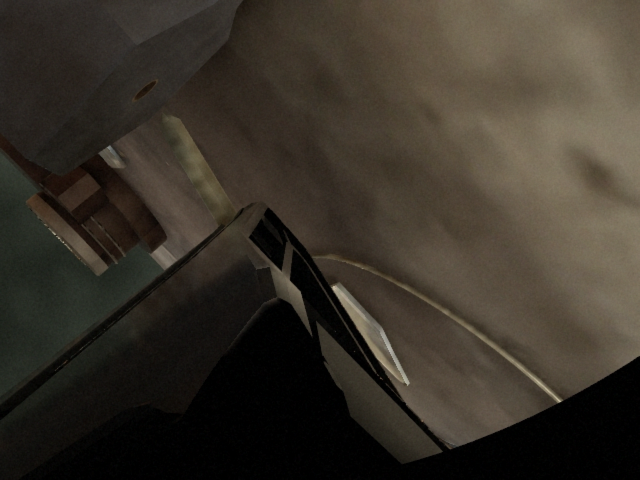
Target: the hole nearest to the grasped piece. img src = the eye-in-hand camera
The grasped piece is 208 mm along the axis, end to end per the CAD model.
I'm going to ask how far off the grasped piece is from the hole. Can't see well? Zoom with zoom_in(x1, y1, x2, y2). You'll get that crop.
zoom_in(110, 50, 300, 240)
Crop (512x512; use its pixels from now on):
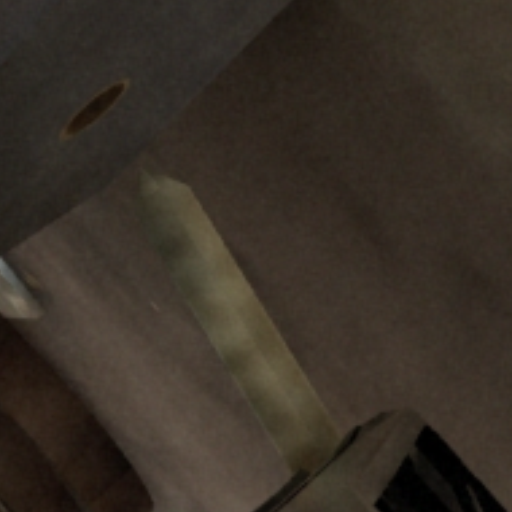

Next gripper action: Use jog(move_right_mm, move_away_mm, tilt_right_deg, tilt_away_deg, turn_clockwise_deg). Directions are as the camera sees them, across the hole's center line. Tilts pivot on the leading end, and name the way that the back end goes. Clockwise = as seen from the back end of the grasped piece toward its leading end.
jog(0.3, -6.0, 10, 18, 0)

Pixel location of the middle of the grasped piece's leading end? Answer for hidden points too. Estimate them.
(139, 165)

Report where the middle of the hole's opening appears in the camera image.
(94, 109)

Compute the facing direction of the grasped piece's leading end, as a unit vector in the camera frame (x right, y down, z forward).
[-0.53, -0.84, 0.14]

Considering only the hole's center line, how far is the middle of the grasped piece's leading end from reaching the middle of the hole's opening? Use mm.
3.2 mm

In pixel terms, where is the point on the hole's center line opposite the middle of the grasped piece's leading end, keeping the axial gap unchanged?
(131, 150)

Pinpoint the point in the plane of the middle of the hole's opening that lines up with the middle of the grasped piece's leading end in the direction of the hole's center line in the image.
(105, 127)

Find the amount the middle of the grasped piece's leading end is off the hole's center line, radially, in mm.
6.0 mm
